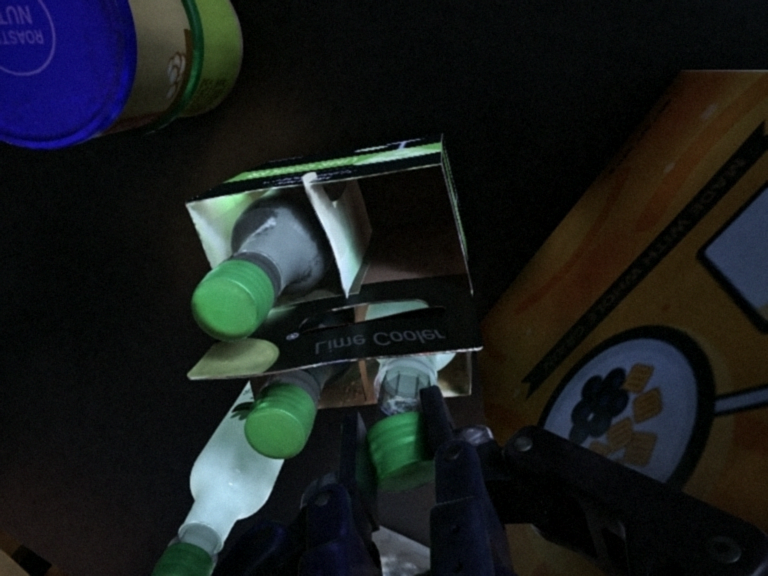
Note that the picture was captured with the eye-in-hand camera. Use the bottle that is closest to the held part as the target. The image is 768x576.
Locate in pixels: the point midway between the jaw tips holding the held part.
(400, 421)
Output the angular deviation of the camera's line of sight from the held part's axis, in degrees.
66°
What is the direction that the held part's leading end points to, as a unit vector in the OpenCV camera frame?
[-0.23, -0.73, 0.64]
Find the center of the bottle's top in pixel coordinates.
(402, 416)
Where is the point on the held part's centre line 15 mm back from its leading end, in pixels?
(410, 470)
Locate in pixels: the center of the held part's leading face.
(399, 429)
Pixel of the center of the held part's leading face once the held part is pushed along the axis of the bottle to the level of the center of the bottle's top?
(400, 416)
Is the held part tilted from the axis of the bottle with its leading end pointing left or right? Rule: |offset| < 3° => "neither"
Left
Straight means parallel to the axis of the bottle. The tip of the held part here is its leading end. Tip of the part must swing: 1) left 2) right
2
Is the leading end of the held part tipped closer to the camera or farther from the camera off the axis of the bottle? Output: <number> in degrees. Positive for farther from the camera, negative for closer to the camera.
-25
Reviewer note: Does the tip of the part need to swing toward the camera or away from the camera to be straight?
The tip needs to swing 25° away from the camera.
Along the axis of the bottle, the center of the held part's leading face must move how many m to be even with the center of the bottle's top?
0.007 m
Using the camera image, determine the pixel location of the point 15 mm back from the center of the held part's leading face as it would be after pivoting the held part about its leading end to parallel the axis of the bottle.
(395, 459)
